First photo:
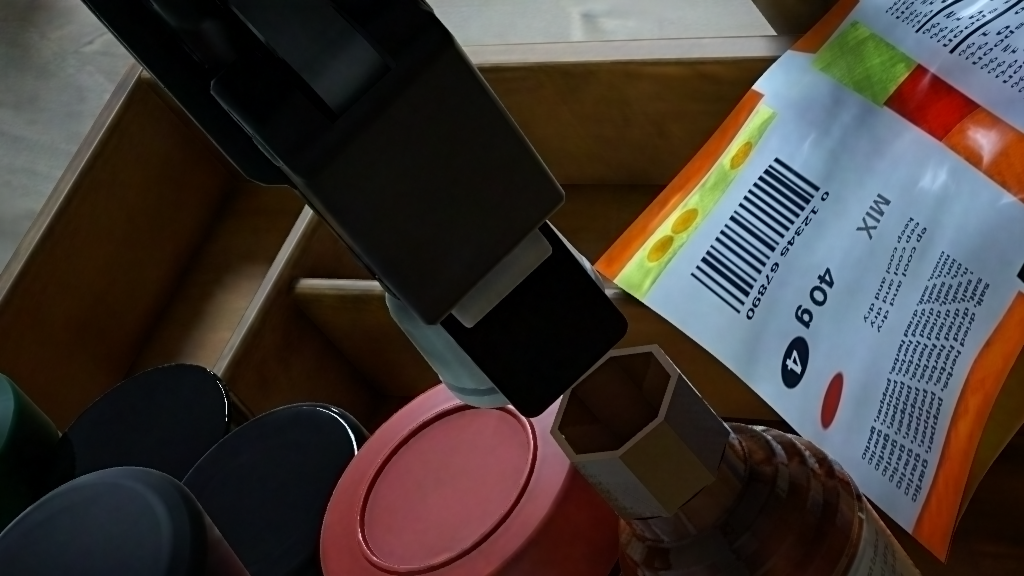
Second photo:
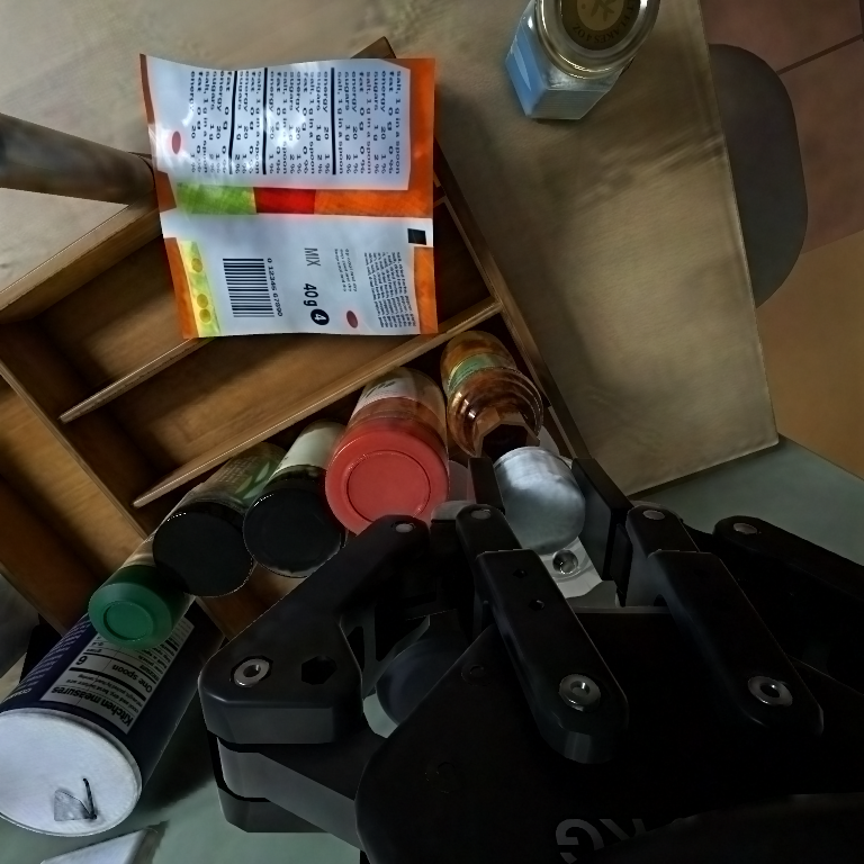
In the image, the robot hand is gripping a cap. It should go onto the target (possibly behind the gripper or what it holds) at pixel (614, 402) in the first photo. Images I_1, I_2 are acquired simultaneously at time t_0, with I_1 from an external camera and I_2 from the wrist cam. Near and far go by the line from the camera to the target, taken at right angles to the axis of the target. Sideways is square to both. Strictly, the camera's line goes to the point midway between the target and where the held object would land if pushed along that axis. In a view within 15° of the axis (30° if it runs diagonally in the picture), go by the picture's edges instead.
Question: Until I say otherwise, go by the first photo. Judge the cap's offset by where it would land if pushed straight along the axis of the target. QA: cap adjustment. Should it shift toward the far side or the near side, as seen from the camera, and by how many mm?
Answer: Far side, 4 mm
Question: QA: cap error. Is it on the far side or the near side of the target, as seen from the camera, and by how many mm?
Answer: Near side, 4 mm
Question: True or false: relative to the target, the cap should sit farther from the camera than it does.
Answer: True
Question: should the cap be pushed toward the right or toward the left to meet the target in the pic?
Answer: toward the right
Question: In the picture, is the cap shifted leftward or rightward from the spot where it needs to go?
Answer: It's shifted leftward.
